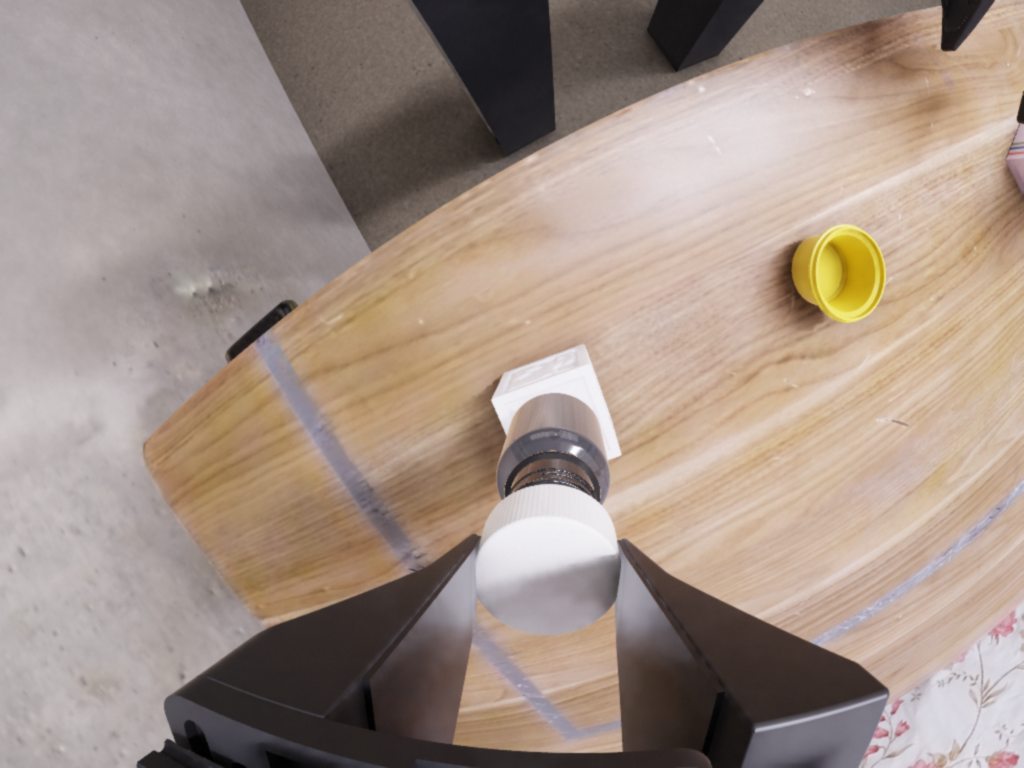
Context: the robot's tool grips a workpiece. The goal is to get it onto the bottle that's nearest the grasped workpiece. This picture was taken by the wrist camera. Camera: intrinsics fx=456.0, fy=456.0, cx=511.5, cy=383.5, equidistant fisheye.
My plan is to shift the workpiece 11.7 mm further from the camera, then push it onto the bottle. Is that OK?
Not yet. Tilt the workpiece's back end 4 deg further from the camera, pivoting on its leading end. Then make that move, and push it straight on.
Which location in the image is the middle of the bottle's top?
(551,521)
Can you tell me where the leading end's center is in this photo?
(548,543)
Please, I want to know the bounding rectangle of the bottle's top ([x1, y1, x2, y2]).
[503, 479, 598, 558]
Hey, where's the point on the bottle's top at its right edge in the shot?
(599,522)
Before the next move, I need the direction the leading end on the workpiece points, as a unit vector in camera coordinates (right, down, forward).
[0.10, -0.20, 0.97]
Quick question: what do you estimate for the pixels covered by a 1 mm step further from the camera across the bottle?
2.4
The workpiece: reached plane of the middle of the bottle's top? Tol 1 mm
No
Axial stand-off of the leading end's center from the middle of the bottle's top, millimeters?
29.4 mm
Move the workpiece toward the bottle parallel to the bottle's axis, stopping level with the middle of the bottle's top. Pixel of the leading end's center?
(551,492)
